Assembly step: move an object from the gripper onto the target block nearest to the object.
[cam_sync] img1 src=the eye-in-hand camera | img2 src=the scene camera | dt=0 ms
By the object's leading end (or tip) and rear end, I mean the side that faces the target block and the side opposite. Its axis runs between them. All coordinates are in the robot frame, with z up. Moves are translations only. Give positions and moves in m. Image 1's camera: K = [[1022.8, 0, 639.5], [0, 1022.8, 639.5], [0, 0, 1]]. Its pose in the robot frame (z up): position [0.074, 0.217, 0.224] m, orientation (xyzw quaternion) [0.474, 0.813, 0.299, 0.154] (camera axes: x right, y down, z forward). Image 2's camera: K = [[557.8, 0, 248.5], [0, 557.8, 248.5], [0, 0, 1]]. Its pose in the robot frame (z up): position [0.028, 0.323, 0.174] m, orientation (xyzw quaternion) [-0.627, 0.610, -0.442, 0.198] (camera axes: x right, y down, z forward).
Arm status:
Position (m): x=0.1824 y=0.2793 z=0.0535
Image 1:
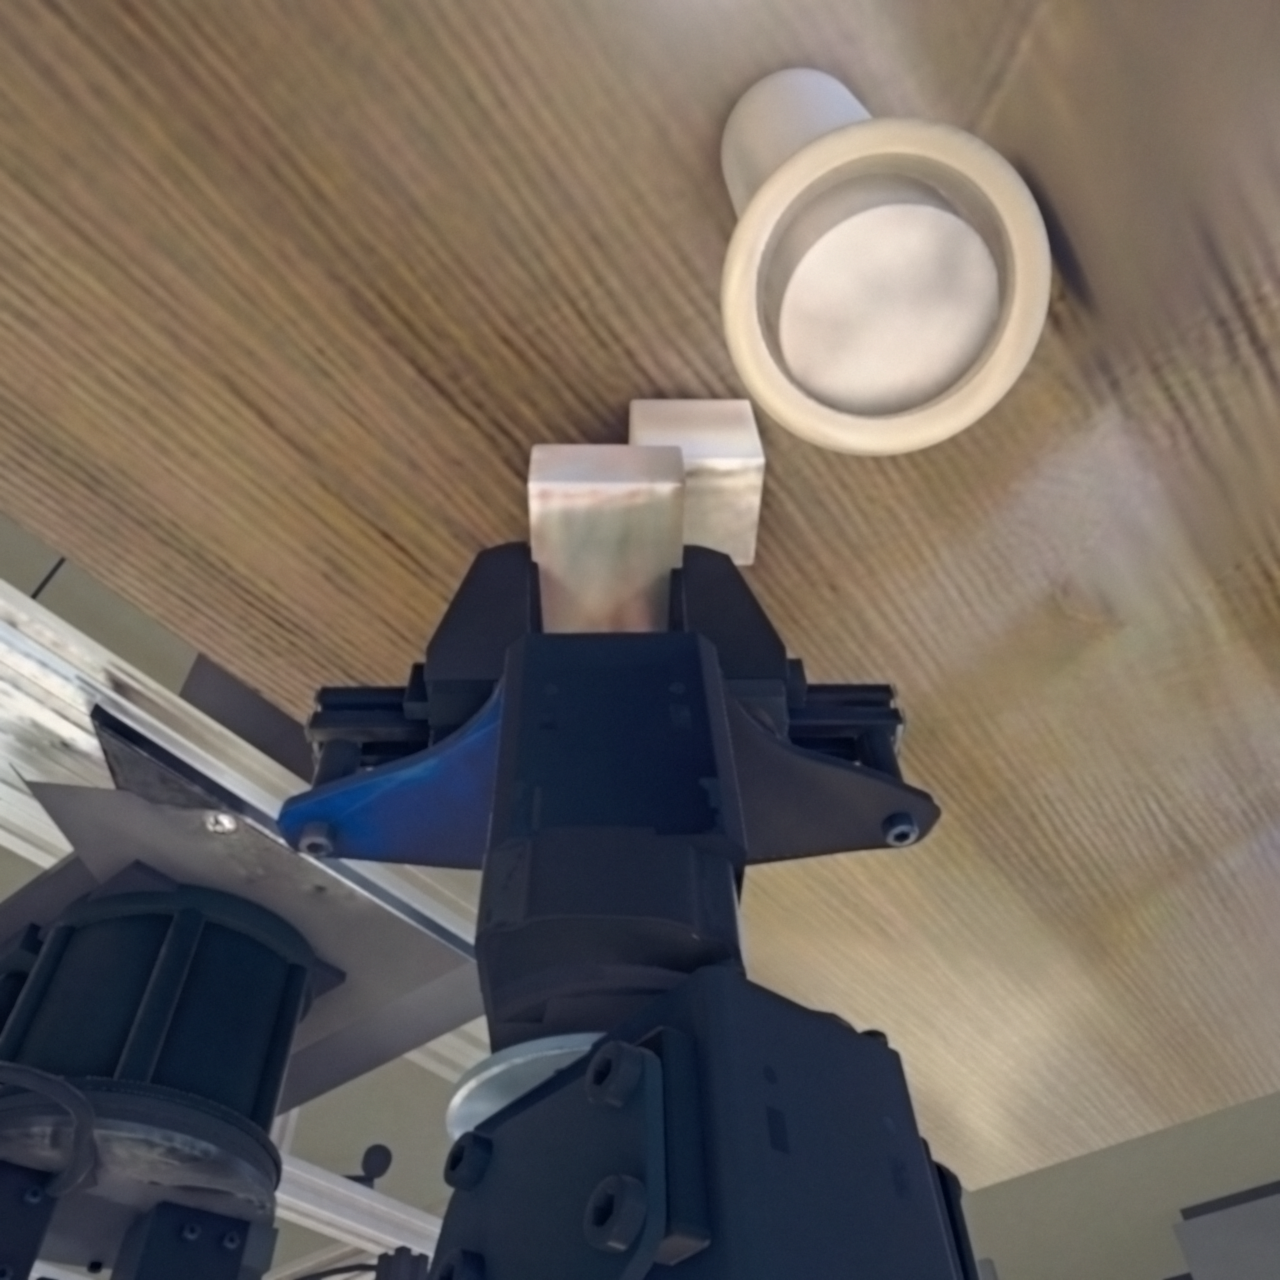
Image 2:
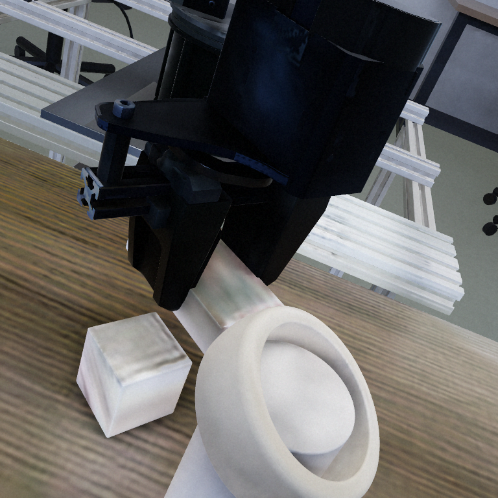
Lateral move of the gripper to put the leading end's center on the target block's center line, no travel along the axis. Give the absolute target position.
x=0.1707 y=0.2957 z=0.0535

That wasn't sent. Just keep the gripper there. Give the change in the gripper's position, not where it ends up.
x=0.0000 y=0.0000 z=0.0000
